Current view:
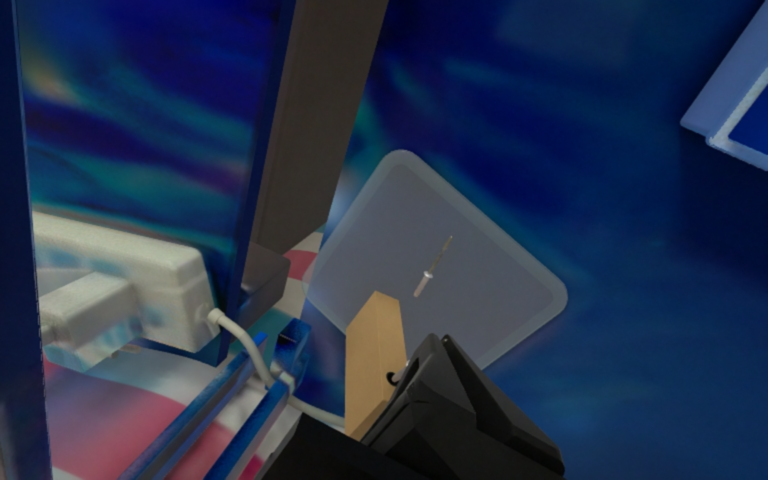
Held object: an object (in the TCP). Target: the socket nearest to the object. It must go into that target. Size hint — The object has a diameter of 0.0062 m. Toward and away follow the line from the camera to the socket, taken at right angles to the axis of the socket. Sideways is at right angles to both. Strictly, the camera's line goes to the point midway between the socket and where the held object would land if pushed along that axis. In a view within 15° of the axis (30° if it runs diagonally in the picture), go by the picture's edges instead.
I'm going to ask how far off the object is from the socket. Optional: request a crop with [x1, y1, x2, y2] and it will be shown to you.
[330, 320, 430, 420]
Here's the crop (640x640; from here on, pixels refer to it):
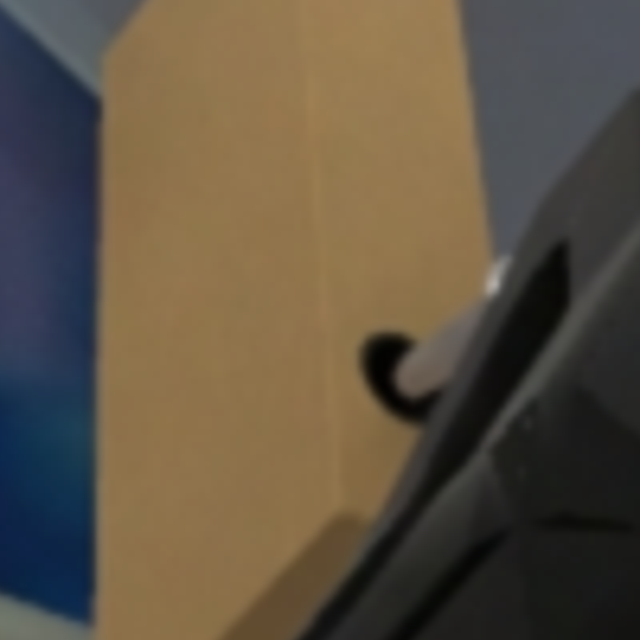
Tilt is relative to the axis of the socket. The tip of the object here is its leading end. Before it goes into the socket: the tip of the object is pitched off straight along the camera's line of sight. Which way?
Away from the lens
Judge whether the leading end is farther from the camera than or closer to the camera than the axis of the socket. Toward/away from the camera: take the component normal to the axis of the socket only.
closer
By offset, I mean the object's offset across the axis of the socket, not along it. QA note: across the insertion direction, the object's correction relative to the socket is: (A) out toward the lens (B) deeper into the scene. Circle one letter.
B
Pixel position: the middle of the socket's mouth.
[406, 378]
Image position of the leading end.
[405, 383]
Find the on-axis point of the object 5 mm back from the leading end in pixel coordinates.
[438, 358]
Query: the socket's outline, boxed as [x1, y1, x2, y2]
[368, 339, 444, 418]
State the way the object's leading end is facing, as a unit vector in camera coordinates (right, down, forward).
[-0.49, 0.59, 0.65]
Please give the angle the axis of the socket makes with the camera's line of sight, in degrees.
50°
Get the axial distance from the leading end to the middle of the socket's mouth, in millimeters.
2 mm
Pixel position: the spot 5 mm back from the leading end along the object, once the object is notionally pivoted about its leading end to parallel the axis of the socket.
[439, 346]
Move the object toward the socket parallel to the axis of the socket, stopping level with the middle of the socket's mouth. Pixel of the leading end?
[390, 399]
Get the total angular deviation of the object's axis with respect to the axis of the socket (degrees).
14°
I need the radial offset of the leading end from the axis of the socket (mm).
3 mm
